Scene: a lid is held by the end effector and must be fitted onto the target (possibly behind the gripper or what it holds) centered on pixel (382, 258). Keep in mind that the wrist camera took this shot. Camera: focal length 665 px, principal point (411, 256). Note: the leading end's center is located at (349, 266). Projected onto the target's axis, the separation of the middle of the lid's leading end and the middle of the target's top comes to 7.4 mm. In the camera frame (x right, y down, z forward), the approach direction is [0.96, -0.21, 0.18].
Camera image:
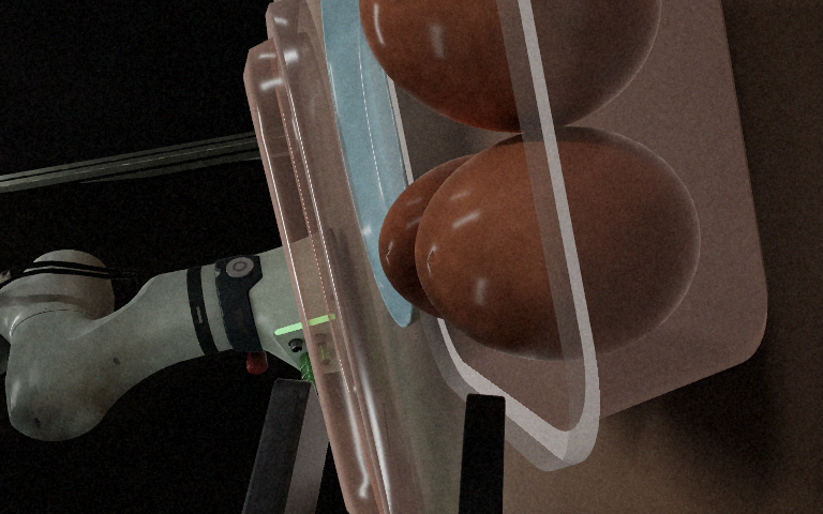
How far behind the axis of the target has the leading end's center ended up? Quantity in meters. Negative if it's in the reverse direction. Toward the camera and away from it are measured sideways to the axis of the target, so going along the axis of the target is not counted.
0.0025

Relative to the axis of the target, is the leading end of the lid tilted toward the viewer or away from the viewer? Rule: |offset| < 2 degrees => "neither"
neither

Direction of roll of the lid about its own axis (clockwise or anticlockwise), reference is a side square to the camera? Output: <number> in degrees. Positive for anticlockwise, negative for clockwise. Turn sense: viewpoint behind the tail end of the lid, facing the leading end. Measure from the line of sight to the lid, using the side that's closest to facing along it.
-7.8

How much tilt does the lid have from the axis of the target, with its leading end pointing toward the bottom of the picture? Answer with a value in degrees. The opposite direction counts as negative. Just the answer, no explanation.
-1.0

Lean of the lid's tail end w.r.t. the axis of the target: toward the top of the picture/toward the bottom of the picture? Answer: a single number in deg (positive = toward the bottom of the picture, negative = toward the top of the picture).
1.0

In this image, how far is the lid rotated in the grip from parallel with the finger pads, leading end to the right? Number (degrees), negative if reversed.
68.3

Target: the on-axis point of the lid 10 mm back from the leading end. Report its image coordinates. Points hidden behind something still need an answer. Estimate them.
(306, 276)

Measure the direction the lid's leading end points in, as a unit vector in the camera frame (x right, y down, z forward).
[0.96, -0.23, 0.16]

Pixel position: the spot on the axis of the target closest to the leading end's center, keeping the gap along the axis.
(350, 265)

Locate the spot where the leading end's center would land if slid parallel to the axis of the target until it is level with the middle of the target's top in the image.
(381, 259)

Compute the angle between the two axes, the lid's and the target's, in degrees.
1.5 degrees
